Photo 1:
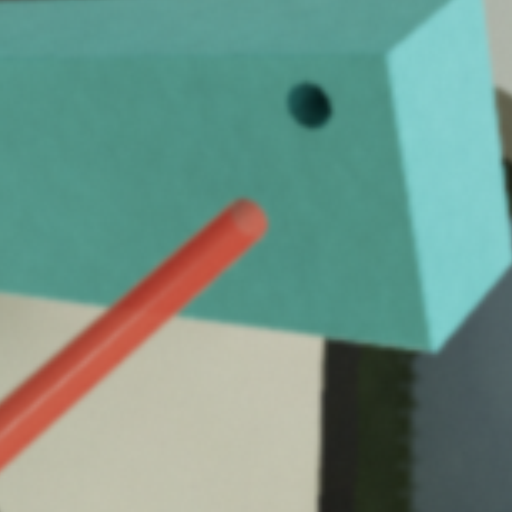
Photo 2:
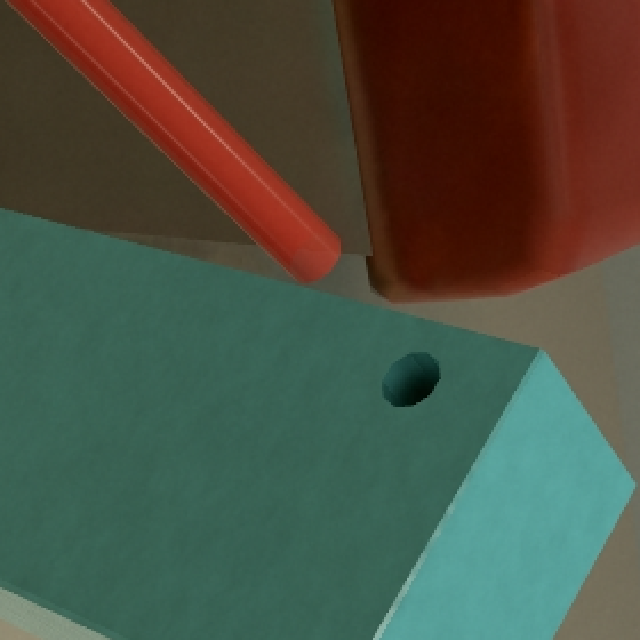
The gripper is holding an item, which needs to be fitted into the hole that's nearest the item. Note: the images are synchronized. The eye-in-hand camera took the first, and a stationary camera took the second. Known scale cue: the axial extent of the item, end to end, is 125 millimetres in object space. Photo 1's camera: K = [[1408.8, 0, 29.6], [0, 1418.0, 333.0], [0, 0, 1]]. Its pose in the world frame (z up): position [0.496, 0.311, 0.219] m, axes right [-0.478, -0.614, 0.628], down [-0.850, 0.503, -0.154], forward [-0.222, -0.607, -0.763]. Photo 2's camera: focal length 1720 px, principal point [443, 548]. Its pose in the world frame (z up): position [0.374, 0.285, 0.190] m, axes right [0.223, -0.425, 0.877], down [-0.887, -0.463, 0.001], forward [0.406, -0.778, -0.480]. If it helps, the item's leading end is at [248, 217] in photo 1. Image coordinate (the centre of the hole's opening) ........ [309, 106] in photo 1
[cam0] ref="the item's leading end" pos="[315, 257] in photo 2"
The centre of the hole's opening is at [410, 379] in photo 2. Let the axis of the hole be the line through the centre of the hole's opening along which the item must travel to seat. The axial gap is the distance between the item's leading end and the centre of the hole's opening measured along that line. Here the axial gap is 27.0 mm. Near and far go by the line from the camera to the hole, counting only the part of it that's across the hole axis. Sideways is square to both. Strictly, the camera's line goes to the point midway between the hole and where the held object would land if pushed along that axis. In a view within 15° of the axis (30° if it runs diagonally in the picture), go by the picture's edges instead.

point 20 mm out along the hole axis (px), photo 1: [231, 170]
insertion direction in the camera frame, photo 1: [0.61, -0.50, 0.61]
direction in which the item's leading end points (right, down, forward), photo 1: [0.65, -0.54, 0.53]
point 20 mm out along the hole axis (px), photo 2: [318, 266]
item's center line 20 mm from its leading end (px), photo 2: [176, 118]
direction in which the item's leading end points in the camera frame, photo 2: [0.51, 0.43, 0.74]
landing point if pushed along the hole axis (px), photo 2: [443, 415]
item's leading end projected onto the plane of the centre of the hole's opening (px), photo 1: [353, 126]
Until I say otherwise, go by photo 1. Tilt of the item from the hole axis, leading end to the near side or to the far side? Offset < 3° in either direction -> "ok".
near side
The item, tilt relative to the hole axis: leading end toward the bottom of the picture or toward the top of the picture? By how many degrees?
0°
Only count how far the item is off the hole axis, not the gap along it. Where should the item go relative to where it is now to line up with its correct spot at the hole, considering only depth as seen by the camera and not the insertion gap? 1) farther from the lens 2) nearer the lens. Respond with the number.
1
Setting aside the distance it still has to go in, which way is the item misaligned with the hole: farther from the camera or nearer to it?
Nearer
